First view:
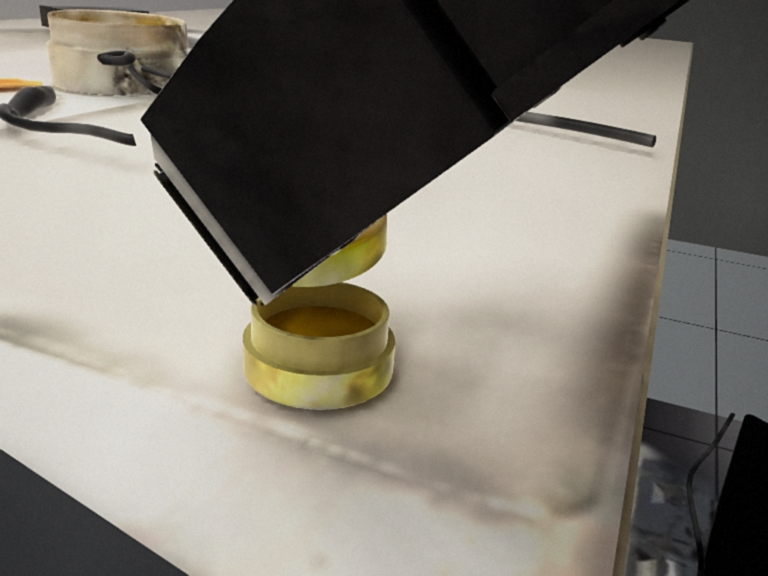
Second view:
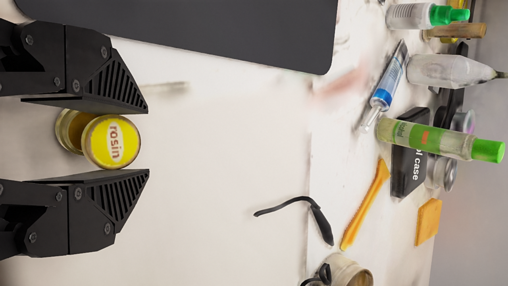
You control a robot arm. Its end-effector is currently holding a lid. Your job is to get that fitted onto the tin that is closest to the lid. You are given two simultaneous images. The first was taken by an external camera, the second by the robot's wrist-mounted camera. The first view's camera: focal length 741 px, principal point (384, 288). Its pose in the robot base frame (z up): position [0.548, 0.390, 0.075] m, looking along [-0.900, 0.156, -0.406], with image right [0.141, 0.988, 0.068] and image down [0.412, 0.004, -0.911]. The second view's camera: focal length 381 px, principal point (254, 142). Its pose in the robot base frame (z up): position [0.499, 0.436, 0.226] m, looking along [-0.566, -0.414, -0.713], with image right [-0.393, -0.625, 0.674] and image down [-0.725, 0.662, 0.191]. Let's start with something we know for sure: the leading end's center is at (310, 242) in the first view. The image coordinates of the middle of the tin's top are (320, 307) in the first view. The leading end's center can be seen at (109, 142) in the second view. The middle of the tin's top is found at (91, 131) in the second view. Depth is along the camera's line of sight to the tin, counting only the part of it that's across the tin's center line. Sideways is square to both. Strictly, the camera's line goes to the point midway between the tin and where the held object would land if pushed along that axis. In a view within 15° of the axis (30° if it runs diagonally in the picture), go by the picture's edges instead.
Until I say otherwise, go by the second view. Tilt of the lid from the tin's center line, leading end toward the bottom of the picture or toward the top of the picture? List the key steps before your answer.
Leading end at (109, 142)
10 mm back along its center line: (116, 141)
If it were straight, that would be at (117, 145)
The difference has a component of 3.1 px toward the top of the picture
At about 1.91 px/mm, that's 3.1 / 1.91 = 1.6 mm
Its tail end leans asin(1.6 / 10) = 9° that way, so its leading end points toward the bottom of the picture
Answer: Down
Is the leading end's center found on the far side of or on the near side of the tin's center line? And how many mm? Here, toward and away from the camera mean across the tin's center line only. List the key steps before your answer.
The second view: leading end at (109, 142), tin at (91, 131)
The first view: leading end at (310, 242), tin at (320, 307)
Let g be the gap along the axis, d the offset away from the second view's camera, and s the offset downward in the second view
s ≈ 1.0 mm
In the second view it looks 10.8 mm out along the axis: 0.38 g + 0.93 d - 0.01 s = 10.8
In the first view it looks 12.7 mm out along the axis: 0.9 g + 0.38 d + 0.2 s = 12.7
Solving: g = 10.9 mm, d = 7.2 mm
Answer: Far side, 7.2 mm
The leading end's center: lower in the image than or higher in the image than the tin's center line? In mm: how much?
Lower, 1.0 mm
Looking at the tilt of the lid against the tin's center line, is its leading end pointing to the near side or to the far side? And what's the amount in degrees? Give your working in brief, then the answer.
Leading end at (109, 142)
10 mm back along its center line: (116, 141)
If it were straight, that would be at (117, 145)
The difference has a component of 2.6 px to the near side
At about 1.78 px/mm, that's 2.6 / 1.78 = 1.5 mm
Its tail end leans asin(1.5 / 10) = 9° that way, so its leading end points to the far side
Answer: Far side, 9°
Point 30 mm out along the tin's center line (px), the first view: (326, 155)
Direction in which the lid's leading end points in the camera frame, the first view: [-0.01, 0.81, 0.59]
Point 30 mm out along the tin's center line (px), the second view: (113, 141)
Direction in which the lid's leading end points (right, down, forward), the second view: [-0.64, 0.02, 0.77]
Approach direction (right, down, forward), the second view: [-0.67, -0.19, 0.71]
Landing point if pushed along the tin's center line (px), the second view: (102, 138)
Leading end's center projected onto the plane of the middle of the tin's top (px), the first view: (309, 292)
